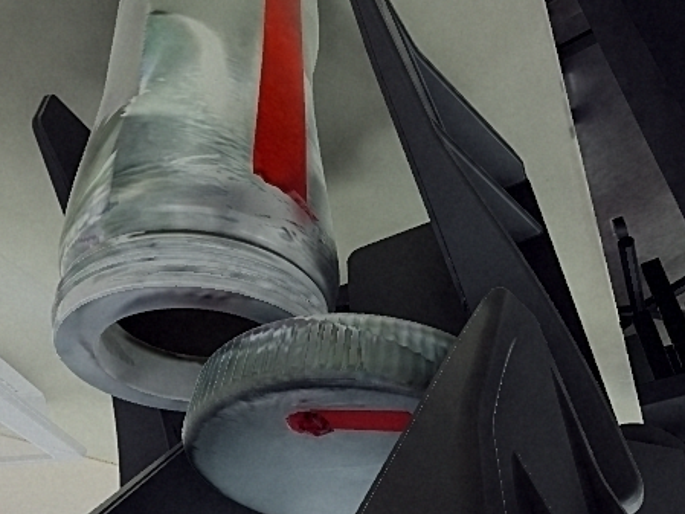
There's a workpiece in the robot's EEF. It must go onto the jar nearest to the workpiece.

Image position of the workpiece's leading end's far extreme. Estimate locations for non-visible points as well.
[341, 482]

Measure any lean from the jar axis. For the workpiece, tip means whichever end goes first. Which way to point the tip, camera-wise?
Toward the camera.

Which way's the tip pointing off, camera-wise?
Away from the camera.

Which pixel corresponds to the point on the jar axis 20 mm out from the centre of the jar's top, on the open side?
[191, 474]

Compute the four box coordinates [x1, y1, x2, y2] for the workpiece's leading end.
[198, 309, 522, 484]

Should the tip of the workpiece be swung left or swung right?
It should be swung left.

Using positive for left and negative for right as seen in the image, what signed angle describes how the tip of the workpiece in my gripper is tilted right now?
-9.6°

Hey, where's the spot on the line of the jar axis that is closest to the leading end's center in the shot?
[194, 430]

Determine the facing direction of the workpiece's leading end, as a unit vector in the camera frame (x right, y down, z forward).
[0.06, -0.80, 0.60]

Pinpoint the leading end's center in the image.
[359, 417]

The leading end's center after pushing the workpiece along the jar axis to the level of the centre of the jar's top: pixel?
[353, 350]

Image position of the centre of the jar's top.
[199, 362]

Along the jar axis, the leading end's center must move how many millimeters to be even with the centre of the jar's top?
13 mm
